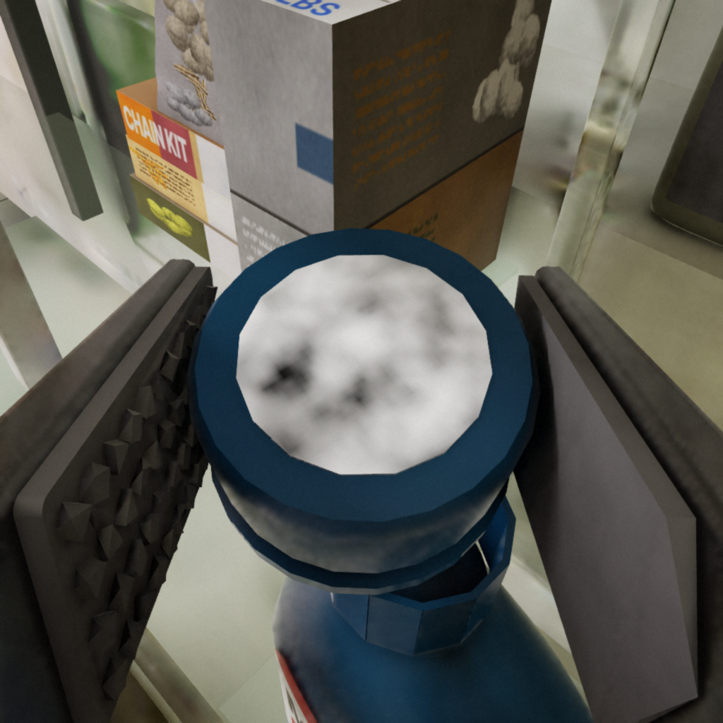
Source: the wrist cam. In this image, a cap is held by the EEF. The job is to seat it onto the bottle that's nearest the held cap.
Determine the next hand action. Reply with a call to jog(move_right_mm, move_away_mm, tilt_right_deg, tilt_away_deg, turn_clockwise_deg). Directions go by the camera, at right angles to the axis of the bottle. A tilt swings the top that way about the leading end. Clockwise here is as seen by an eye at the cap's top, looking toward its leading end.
jog(10.7, 8.4, -1, 15, 0)
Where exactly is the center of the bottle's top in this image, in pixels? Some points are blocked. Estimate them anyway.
(419, 515)
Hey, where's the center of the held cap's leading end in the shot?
(361, 442)
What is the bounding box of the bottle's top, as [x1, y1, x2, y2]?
[324, 438, 515, 608]
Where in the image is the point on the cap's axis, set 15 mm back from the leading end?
(362, 395)
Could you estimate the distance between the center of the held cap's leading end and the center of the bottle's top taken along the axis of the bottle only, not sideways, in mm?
31.5 mm
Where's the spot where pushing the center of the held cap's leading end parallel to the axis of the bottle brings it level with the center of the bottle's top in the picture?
(356, 548)
